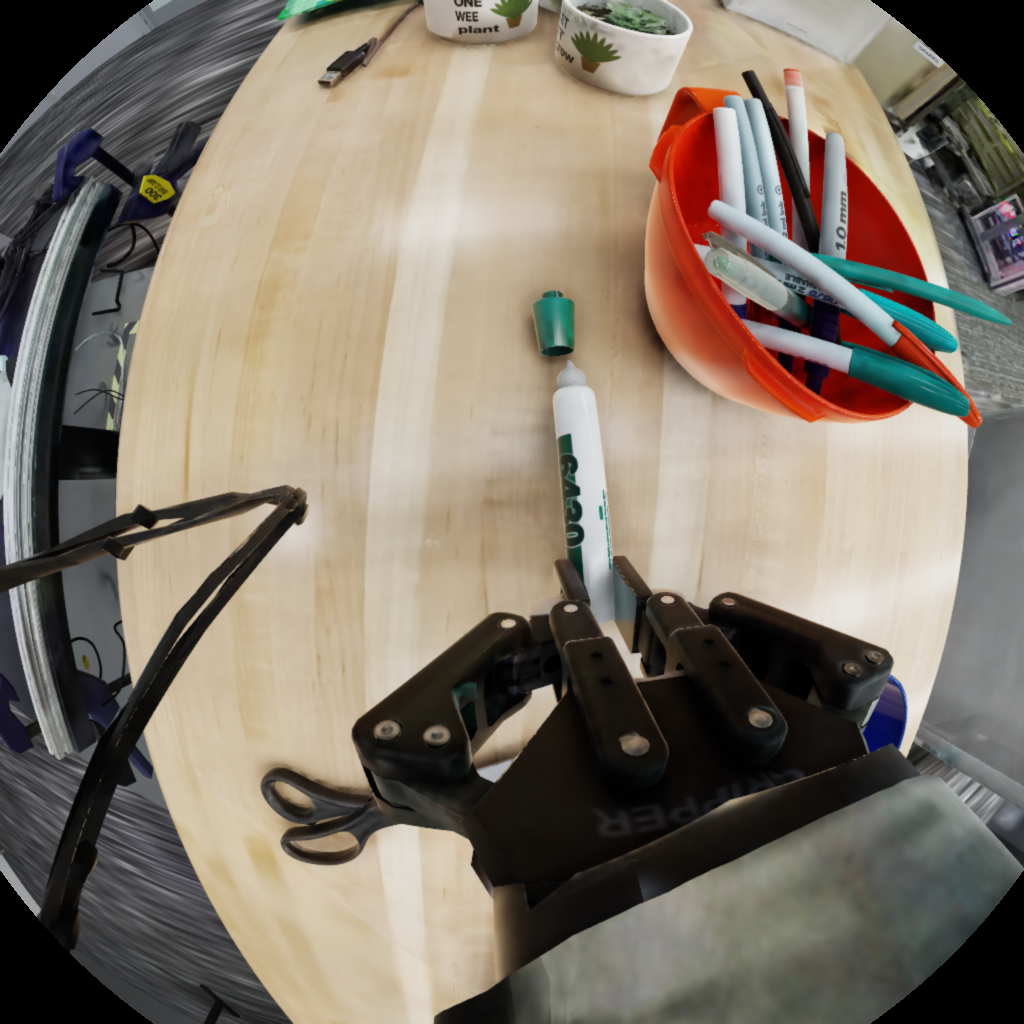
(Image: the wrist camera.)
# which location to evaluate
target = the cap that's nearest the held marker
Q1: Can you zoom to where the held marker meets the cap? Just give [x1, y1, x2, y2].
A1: [490, 310, 650, 470]
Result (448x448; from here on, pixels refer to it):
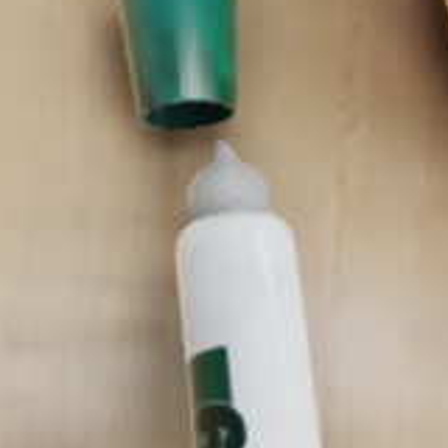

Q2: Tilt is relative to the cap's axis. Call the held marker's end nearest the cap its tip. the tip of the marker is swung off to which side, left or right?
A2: left

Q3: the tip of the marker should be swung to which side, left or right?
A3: right

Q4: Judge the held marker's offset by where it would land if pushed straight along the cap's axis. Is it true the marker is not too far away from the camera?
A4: Yes

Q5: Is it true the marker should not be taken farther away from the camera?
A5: No

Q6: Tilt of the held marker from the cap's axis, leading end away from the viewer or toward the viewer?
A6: away

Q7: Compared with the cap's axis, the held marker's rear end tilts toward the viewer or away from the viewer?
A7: toward
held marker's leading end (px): [221, 141]
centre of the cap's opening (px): [188, 115]
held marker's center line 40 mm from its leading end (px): [251, 396]
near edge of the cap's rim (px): [186, 101]
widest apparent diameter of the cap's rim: 91 px
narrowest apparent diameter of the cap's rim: 27 px
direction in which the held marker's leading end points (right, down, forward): [-0.07, -0.99, 0.12]
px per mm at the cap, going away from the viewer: 1.9
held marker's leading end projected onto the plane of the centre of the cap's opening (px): [218, 104]
